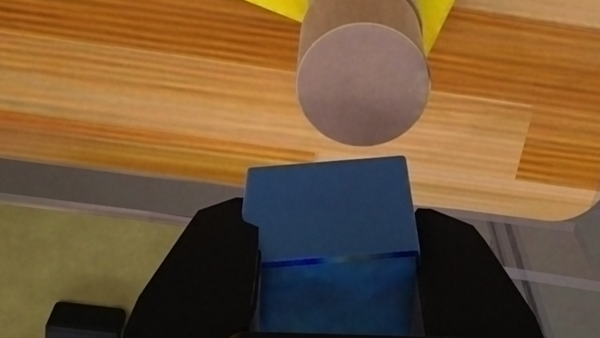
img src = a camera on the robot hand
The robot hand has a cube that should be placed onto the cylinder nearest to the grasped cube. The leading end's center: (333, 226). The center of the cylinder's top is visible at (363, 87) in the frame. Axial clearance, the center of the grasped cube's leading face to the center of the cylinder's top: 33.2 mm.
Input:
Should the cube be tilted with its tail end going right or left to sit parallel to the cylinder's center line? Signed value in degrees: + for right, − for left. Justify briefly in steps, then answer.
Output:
Leading end at (333, 226)
20 mm back along its center line: (333, 296)
If it were straight, that would be at (332, 288)
The difference has a component of 0.6 px right
At about 5.86 px/mm, that's 0.6 / 5.86 = 0.1 mm
Its tail end leans asin(0.1 / 20) = 0° that way
So: 0
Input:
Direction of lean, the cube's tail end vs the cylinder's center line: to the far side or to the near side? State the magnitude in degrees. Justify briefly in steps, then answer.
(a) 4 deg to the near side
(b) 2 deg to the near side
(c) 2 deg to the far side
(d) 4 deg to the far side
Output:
If it were straight, the cube would be seen about 32° from end-on
It's seen about 36° from end-on
Its tail end leans 36 - 32 = 4° to the far side, so its leading end points to the near side
So: d
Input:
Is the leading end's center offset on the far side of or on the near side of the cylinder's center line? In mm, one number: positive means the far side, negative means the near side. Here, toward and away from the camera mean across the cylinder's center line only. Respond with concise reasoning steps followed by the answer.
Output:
Leading end at (333, 226), cylinder at (363, 87)
Gap along the axis ≈ 33.2 mm
Pushed straight on, it lands at (333, 147)
Its miss has a component of 59.1 px to the far side
Scale that way ≈ 4.18 px/mm
Offset = 59.1 / 4.18 = 14.1 mm
So: 14.1
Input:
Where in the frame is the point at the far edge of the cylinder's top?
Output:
(364, 148)
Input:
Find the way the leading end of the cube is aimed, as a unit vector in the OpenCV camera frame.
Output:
[-0.04, -0.51, 0.86]
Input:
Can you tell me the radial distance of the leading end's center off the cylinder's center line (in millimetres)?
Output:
15.7 mm
